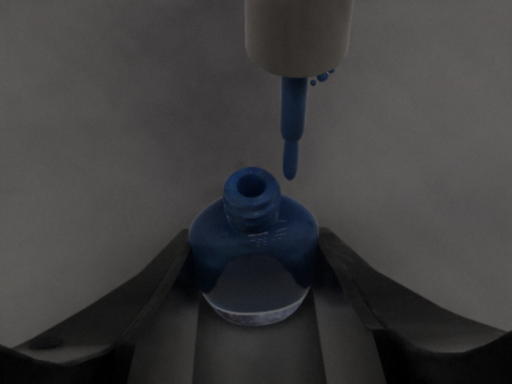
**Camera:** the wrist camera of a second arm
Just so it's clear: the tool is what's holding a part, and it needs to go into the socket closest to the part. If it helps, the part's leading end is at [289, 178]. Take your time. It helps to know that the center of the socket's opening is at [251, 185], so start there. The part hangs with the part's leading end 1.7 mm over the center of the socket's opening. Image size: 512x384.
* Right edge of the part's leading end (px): [296, 178]
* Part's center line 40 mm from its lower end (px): [297, 14]
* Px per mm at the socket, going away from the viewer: 3.7
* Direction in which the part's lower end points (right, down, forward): [0.02, 0.61, 0.79]
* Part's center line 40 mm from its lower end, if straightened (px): [299, 18]
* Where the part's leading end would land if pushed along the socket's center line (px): [289, 182]

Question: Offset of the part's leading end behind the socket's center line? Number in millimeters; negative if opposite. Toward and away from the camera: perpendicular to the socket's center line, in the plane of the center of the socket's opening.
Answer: +0.8

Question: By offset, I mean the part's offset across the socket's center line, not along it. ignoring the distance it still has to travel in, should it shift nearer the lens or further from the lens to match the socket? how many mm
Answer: nearer the lens, 0.8 mm

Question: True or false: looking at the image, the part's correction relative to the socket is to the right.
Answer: False

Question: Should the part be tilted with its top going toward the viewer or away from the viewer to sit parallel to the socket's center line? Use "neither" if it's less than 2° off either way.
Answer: neither

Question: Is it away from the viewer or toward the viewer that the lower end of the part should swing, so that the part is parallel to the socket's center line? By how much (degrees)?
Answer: Away, 1.3°
